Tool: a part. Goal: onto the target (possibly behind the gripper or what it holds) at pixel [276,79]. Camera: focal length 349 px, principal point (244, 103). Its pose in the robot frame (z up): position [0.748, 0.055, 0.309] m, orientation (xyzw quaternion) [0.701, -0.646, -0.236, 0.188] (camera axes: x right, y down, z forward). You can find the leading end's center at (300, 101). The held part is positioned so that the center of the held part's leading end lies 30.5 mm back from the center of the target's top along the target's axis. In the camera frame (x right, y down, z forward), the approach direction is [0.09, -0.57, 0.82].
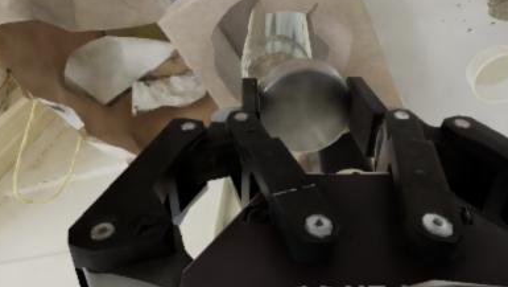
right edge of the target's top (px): (310, 78)
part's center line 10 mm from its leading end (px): (303, 110)
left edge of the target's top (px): (242, 80)
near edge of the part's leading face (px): (299, 57)
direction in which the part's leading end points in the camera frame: [-0.02, -0.44, 0.90]
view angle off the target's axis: 31°
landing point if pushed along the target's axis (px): (297, 70)
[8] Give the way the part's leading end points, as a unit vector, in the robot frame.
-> [-0.16, 0.10, -0.98]
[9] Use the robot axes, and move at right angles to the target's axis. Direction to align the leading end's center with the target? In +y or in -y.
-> +y
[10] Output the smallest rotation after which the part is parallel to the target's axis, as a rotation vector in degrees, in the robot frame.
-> [-5, -9, 0]
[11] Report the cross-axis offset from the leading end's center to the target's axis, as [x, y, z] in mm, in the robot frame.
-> [-7.2, 11.5, 0.0]
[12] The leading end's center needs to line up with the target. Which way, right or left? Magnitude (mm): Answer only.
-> 12.5 mm left
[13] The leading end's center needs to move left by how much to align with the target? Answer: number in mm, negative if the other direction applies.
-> 12.5
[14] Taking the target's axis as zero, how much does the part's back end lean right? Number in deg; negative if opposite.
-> 7
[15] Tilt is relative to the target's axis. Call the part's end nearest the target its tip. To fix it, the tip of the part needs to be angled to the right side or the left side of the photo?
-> It needs to be angled to the right side.
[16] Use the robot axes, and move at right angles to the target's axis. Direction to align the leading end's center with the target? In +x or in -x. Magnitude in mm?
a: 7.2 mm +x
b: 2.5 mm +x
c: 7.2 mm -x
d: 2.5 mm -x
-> c
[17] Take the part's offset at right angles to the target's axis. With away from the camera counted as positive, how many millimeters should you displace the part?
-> 5.5 mm
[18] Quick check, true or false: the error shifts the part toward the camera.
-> True
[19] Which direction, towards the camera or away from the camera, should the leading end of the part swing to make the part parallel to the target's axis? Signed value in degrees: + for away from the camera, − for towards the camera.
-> -8
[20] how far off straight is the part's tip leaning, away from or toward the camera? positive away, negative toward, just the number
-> +8°
